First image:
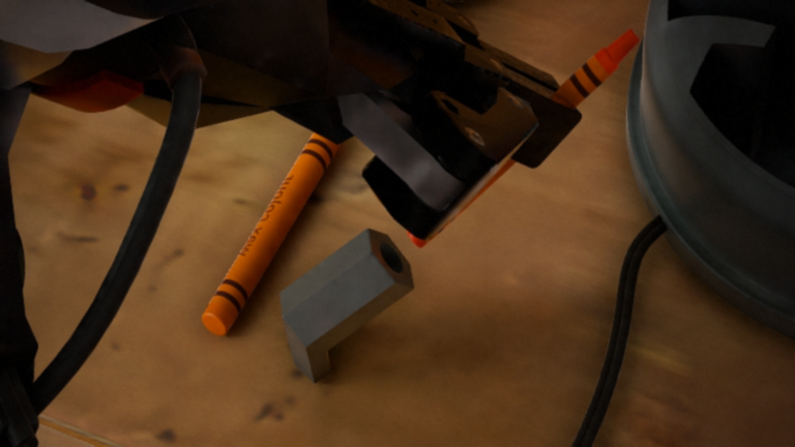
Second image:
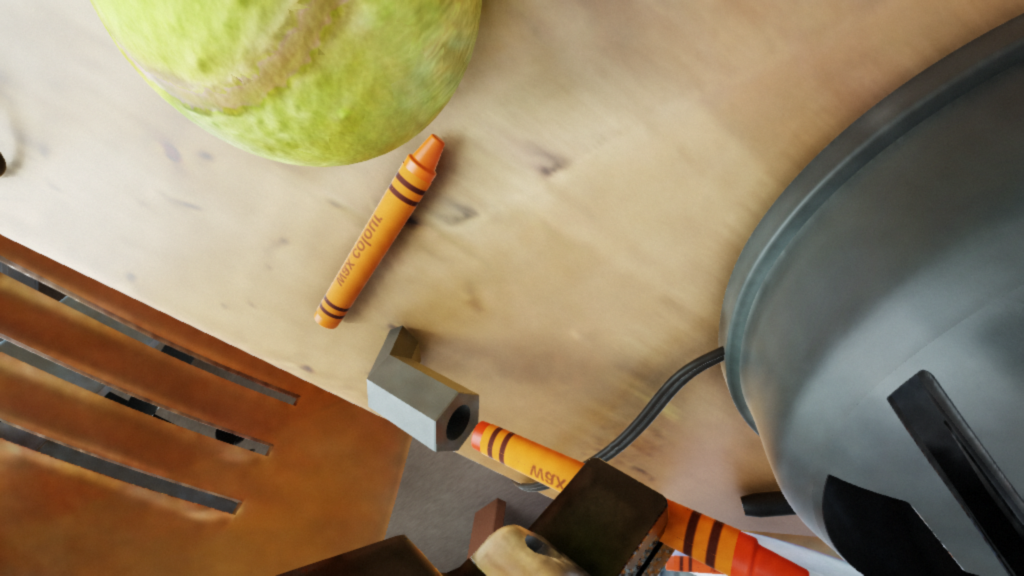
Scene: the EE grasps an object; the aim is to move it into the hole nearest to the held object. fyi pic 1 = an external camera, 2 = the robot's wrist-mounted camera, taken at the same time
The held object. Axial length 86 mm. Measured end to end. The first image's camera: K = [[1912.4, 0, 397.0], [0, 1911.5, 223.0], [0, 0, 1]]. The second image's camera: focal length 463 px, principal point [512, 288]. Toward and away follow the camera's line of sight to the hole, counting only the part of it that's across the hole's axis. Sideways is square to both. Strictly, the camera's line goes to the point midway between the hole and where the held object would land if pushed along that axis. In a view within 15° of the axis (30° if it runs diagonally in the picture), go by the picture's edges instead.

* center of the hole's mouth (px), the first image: [391, 258]
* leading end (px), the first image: [413, 239]
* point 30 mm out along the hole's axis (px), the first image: [471, 199]
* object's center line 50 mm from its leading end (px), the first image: [540, 122]
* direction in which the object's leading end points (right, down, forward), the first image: [-0.71, 0.66, 0.23]
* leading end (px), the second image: [477, 434]
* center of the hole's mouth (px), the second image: [458, 422]
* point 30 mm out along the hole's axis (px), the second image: [534, 468]
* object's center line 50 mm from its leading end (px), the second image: [628, 503]
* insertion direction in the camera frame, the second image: [-0.78, -0.26, 0.57]
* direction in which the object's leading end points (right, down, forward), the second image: [-0.75, -0.12, 0.64]
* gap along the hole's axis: 8.7 mm
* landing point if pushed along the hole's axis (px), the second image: [457, 422]
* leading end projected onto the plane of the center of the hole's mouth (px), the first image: [390, 256]
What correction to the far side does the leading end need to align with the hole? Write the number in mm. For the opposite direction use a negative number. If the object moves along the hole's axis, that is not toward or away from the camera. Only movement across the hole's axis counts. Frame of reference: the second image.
0.6
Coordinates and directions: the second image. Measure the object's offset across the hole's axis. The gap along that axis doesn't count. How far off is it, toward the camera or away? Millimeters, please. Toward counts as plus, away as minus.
+0.6 mm
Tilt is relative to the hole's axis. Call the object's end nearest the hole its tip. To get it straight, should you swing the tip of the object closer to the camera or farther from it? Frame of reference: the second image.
closer
